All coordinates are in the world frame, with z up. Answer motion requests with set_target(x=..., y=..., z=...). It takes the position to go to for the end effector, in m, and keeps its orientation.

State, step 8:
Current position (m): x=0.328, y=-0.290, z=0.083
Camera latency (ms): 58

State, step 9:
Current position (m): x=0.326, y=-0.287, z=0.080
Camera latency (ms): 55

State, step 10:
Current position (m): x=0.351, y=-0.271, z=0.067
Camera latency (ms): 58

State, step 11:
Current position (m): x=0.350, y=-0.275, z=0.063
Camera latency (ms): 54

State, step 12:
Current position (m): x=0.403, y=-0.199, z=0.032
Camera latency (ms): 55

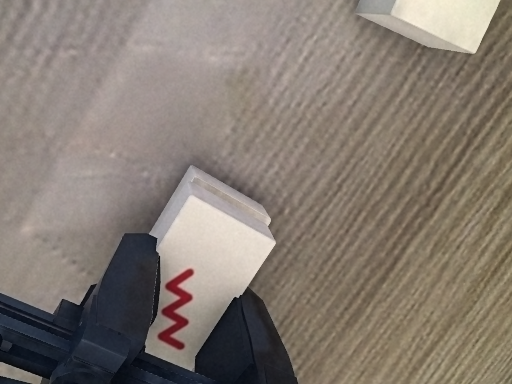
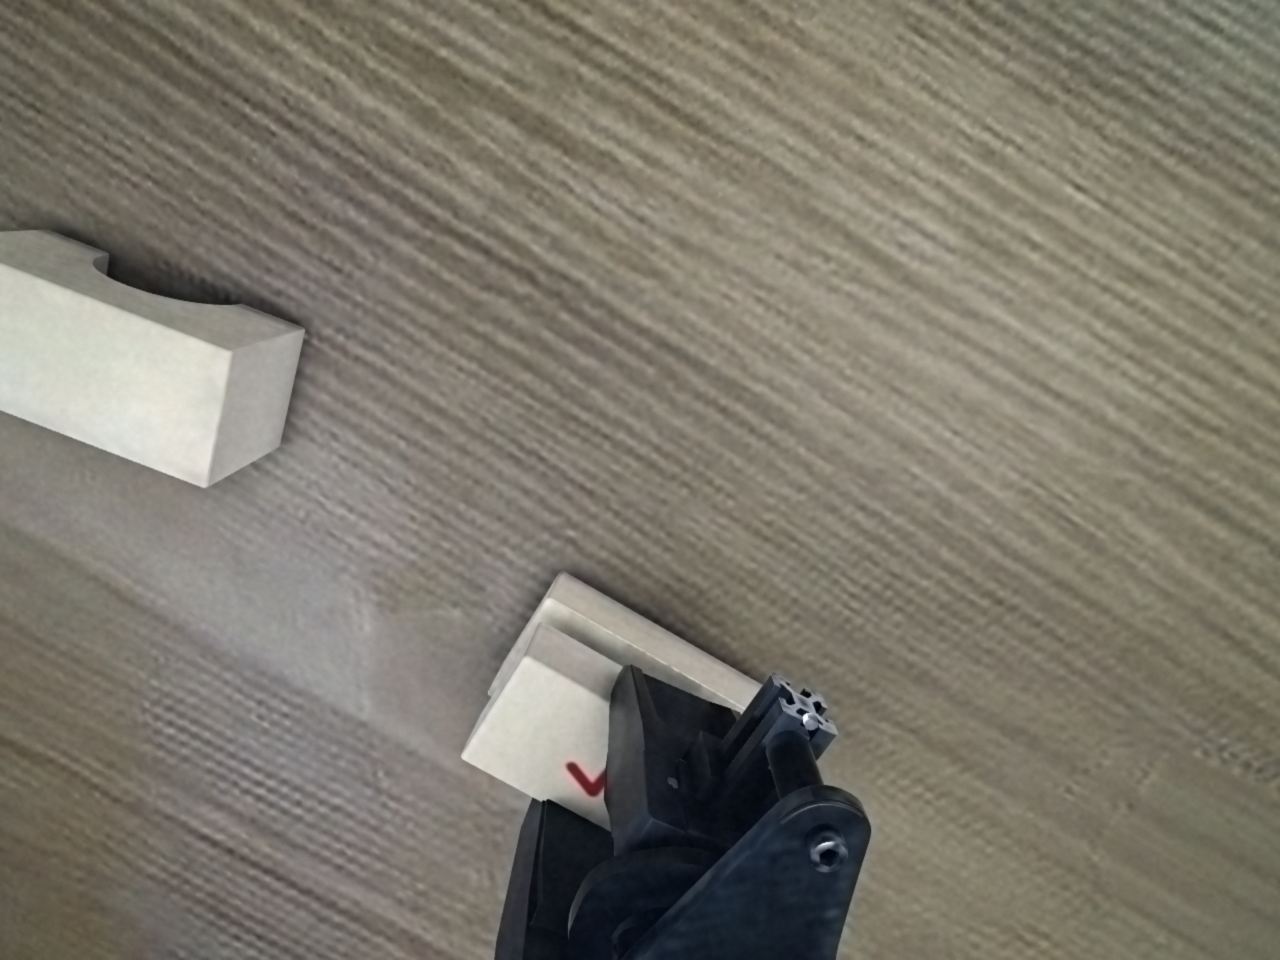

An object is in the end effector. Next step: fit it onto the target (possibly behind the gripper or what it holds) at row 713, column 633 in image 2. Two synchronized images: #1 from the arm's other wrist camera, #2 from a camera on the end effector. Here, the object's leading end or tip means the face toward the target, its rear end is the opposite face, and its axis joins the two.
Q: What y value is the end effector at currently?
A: -0.199
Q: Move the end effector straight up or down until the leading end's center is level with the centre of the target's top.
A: set_target(x=0.403, y=-0.199, z=0.028)
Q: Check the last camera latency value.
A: 55 ms
